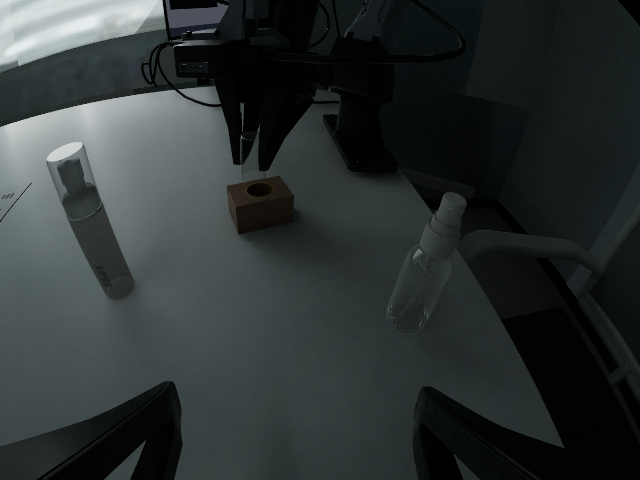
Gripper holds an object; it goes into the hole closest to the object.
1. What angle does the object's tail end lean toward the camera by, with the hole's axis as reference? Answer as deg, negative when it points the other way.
-2.9
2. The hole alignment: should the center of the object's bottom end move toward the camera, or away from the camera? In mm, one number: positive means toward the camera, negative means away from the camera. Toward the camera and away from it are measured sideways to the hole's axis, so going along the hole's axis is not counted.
1.2
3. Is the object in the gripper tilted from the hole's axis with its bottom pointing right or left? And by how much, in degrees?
2.1° left
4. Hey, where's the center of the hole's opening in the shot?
(259, 189)
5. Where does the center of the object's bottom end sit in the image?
(253, 176)
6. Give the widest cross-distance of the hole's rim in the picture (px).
25
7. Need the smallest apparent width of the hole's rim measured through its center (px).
13
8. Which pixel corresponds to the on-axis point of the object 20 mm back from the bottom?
(253, 156)
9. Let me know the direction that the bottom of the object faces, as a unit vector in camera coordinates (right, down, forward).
[-0.10, 0.79, 0.61]
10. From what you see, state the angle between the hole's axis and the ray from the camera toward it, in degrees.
58.0
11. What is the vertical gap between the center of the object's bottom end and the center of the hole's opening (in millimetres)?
14.5
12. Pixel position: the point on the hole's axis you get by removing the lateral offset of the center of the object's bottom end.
(259, 176)
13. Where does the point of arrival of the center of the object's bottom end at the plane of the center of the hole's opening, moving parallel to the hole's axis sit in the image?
(254, 189)
